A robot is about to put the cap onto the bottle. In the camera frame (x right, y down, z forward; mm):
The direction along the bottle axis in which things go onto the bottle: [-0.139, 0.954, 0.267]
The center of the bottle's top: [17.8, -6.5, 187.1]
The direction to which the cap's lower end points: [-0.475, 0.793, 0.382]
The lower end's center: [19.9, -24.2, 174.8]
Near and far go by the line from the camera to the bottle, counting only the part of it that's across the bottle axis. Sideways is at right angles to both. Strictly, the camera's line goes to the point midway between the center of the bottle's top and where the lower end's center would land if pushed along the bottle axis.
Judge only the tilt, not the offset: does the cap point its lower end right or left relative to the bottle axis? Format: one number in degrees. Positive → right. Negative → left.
-22

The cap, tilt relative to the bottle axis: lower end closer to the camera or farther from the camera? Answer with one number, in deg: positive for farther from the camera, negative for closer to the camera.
7

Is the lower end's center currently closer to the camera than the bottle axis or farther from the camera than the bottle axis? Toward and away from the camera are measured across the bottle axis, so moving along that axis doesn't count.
closer
